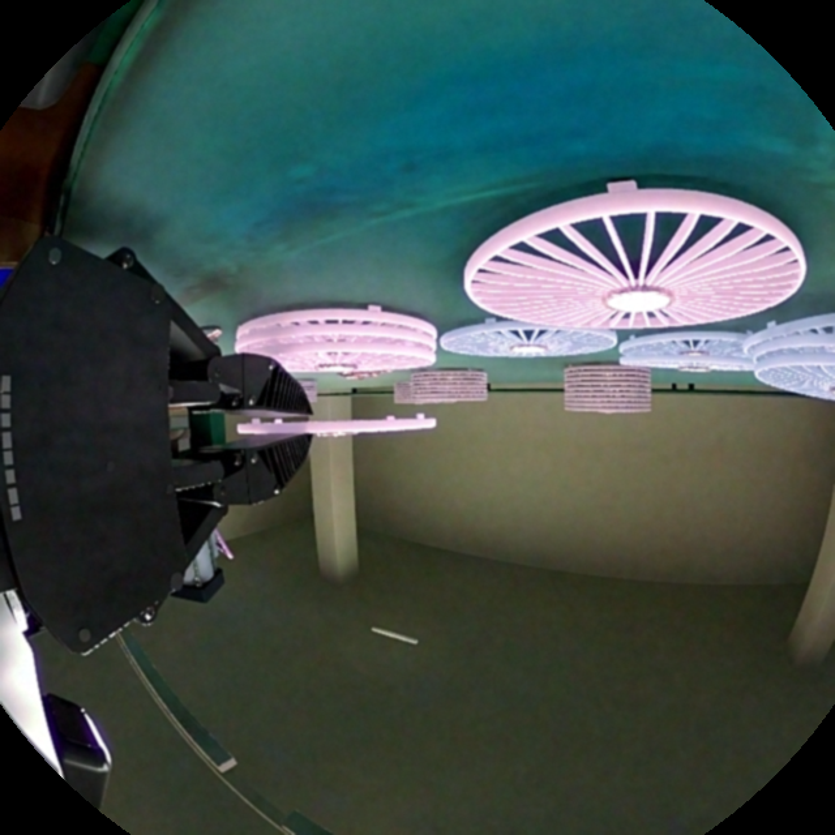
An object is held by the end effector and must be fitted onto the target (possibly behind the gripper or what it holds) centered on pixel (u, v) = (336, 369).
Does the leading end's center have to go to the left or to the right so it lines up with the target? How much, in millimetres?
right, 0.2 mm
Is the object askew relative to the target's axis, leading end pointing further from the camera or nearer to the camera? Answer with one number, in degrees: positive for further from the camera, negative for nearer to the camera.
3
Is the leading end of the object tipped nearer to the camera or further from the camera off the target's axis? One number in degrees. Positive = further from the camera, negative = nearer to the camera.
3
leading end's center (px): [336, 417]
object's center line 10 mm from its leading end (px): [336, 431]
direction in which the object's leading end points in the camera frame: [-0.03, -1.00, 0.00]
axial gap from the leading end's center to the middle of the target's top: 34.0 mm
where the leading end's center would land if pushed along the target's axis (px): [335, 369]
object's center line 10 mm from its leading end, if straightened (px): [336, 431]
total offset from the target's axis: 0.4 mm
